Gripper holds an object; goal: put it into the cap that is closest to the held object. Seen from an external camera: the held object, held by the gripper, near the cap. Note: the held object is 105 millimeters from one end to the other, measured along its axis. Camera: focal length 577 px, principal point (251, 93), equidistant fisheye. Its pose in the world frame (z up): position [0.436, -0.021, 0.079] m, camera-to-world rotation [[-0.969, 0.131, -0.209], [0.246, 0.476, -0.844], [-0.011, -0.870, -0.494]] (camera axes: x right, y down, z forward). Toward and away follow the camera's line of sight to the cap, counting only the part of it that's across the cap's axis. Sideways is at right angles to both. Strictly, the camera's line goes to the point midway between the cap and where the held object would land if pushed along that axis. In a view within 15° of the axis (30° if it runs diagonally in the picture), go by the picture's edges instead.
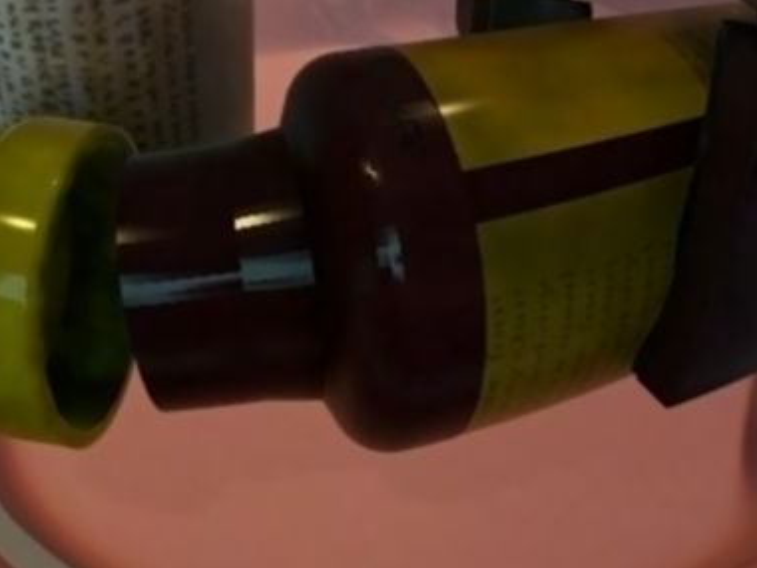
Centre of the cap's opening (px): (105, 288)
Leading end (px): (151, 284)
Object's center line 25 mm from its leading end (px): (357, 253)
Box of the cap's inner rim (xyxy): [42, 142, 145, 430]
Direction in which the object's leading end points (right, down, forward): [-0.99, 0.14, -0.03]
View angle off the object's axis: 79 degrees
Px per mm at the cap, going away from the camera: 2.6
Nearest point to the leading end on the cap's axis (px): (147, 293)
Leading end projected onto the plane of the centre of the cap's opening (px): (109, 278)

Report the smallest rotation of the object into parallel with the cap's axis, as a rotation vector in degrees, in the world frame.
[-2, -5, -12]

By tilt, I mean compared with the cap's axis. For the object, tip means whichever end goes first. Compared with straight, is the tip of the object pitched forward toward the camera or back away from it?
The tip is pitched forward toward the camera.

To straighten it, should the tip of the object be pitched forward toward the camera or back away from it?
The tip should be pitched back away from the camera.

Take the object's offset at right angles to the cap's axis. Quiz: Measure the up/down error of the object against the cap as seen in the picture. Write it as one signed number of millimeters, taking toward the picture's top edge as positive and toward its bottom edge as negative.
+1 mm

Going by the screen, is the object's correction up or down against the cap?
The correction is down on the screen.

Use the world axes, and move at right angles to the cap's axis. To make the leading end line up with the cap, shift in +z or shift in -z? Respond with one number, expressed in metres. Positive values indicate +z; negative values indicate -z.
0.000

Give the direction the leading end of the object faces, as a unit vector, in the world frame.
[0.98, -0.15, -0.10]

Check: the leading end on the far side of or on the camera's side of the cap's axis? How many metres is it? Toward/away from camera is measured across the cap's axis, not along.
0.001 m to the far side

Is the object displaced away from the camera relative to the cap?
Yes
